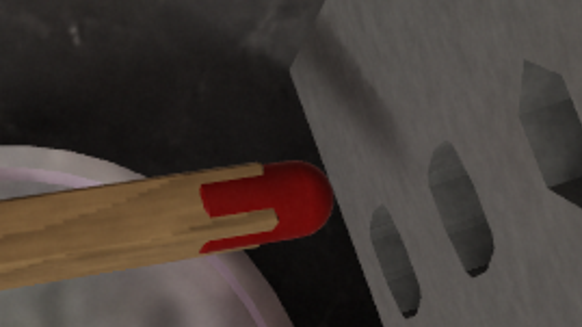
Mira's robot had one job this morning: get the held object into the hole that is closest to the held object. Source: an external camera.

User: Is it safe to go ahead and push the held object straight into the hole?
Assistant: No. Tilt the held object's back end 7.9° toward the bottom of the picture and 11.7° to the far side, pivoting on its leading end. Move the held object 5.2 mm toward the bottom of the picture and 2.7 mm to the near side. Then slide it straight in.
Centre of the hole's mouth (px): (459, 210)
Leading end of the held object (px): (329, 193)
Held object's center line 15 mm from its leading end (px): (180, 216)
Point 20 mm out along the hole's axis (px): (259, 276)
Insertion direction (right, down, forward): [0.94, -0.29, 0.19]
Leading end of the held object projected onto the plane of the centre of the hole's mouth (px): (433, 160)
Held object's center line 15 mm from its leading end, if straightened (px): (178, 242)
